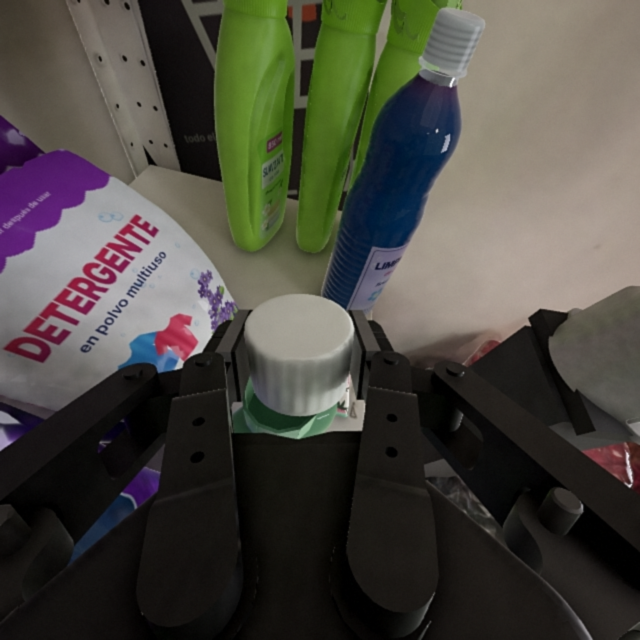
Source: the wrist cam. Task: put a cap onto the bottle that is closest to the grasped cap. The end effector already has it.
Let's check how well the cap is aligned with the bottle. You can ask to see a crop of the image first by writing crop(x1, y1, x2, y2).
crop(190, 260, 400, 470)
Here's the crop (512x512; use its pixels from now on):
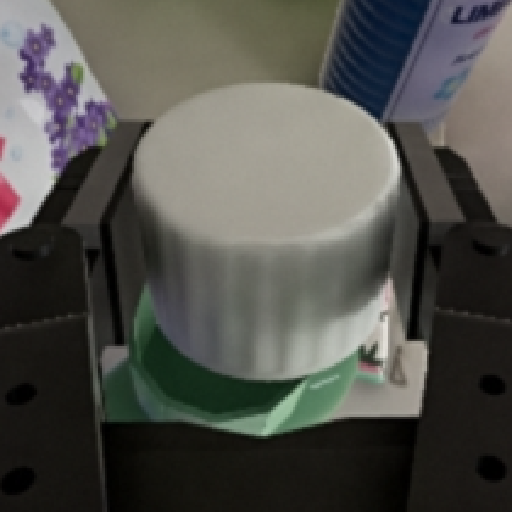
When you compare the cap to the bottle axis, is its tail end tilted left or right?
left
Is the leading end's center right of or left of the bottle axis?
right
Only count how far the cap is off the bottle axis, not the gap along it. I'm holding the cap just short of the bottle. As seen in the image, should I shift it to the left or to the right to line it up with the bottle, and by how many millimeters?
To the left, 6.9 mm
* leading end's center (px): x=269, y=283
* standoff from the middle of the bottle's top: 0.62 cm
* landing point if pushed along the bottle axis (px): x=266, y=296
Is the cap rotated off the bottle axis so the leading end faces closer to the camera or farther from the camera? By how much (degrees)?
closer, 15.8°
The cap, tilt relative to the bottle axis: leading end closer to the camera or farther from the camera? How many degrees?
closer, 15.8°
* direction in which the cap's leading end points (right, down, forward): [-0.04, 0.77, 0.64]
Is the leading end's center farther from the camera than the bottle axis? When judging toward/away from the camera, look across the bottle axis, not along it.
yes
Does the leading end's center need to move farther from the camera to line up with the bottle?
no
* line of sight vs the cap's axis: 39.2°
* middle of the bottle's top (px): x=225, y=318
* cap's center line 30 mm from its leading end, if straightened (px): x=287, y=206
